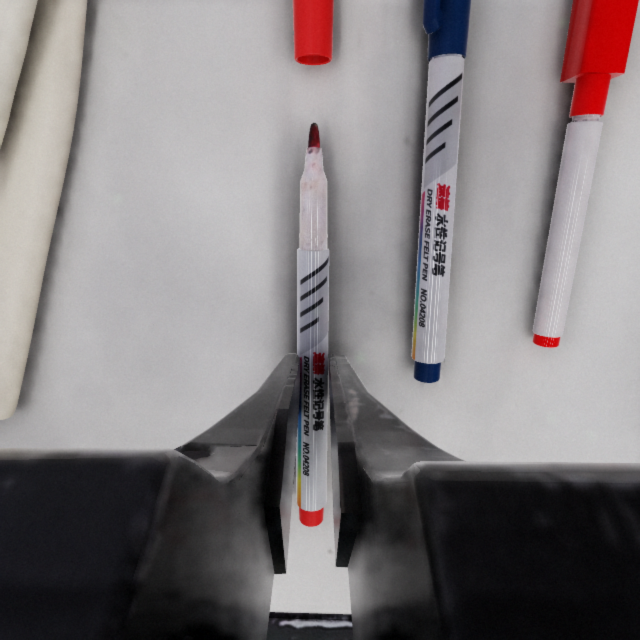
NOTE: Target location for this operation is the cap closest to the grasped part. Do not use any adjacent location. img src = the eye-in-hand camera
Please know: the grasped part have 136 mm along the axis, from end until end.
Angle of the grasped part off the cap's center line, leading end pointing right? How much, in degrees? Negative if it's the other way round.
1
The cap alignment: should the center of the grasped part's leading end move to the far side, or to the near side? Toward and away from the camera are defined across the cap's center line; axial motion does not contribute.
Far side
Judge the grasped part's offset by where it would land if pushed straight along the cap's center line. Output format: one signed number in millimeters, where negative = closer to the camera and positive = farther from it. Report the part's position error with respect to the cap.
-4.3
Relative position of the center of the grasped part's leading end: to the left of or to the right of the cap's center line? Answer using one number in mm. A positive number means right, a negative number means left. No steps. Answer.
0.2
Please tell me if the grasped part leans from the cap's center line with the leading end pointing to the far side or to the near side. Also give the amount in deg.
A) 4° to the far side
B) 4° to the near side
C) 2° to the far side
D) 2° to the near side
C
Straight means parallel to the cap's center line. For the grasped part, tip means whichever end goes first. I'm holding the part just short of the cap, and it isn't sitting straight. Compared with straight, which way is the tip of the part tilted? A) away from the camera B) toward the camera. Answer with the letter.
A
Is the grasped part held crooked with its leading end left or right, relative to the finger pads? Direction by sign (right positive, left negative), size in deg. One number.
0
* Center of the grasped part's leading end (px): (314, 122)
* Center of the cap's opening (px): (313, 60)
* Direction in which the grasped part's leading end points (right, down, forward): [0.01, -0.96, -0.26]
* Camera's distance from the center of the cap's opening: 14.5 cm
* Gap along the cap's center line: 17.1 mm
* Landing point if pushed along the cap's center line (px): (314, 55)
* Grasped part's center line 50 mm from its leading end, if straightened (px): (314, 291)
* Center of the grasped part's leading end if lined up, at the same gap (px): (313, 124)
